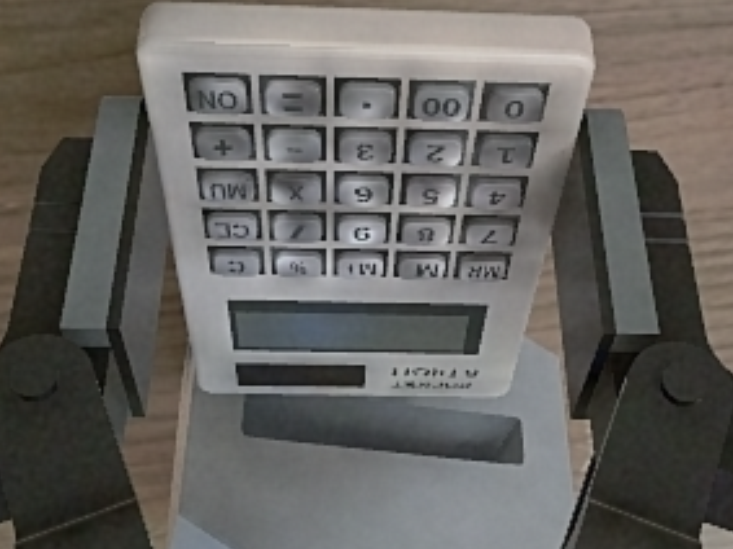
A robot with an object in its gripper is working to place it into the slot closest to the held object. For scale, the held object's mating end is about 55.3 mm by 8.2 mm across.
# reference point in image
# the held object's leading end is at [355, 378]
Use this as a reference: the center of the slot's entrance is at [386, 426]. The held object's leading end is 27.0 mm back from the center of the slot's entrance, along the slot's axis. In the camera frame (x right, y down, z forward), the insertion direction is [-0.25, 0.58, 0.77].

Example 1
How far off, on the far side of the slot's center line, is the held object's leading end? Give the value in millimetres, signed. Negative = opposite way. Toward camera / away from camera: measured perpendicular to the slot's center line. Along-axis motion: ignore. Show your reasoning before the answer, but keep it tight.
Leading end at [355, 378], slot at [386, 426]
Gap along the axis ≈ 27.0 mm
Pushed straight in, it lands at [326, 447]
Its miss has a component of 43.6 px towards the camera
Scale that way ≈ 4.33 px/mm
Offset = 43.6 / 4.33 = 10.1 mm
Final answer: -10.1
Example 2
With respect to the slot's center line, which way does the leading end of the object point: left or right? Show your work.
Leading end at [355, 378]
50 mm back along its center line: [361, 211]
If it were straight, that would be at [425, 204]
The difference has a component of 54.9 px left
At about 6.85 px/mm, that's 54.9 / 6.85 = 8.0 mm
Its back end leans asin(8.0 / 50) = 9° that way, so its leading end points right
Final answer: right
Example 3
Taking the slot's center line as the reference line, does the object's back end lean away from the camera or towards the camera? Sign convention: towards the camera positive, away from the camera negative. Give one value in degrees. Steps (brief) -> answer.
Leading end at [355, 378]
50 mm back along its center line: [361, 211]
If it were straight, that would be at [425, 204]
The difference has a component of 28.7 px towards the camera
At about 5.12 px/mm, that's 28.7 / 5.12 = 5.6 mm
Its back end leans asin(5.6 / 50) = 6° that way, so its leading end points away from the camera
Final answer: 6
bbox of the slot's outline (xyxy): [240, 385, 525, 466]
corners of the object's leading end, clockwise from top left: [204, 356], [503, 361], [506, 399], [200, 395]
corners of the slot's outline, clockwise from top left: [245, 385], [521, 417], [525, 466], [240, 436]
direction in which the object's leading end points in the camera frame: [-0.07, 0.56, 0.83]
